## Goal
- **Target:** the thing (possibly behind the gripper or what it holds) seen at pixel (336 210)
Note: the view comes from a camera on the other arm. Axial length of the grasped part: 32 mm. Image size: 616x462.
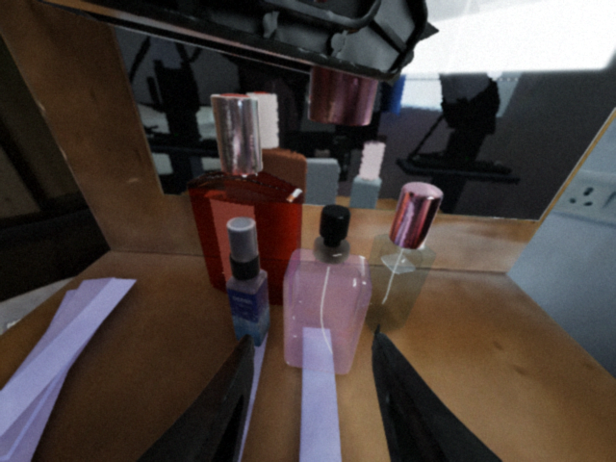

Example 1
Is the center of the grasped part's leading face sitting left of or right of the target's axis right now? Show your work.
Leading end at (338, 120), target at (336, 210)
Gap along the axis ≈ 30.9 mm
Pushed straight on, it lands at (328, 210)
Its miss has a component of 7.7 px left
Scale that way ≈ 2.64 px/mm
Offset = 7.7 / 2.64 = 2.9 mm
Final answer: Left
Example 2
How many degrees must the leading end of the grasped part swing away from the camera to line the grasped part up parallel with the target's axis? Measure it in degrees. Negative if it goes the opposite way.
-1
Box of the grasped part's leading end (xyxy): [307, 115, 370, 125]
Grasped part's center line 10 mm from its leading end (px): (343, 81)
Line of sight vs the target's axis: 64 degrees
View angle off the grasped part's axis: 83 degrees
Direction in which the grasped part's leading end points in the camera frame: [-0.06, 0.83, 0.55]
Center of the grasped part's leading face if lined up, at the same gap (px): (348, 120)
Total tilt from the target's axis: 1 degree
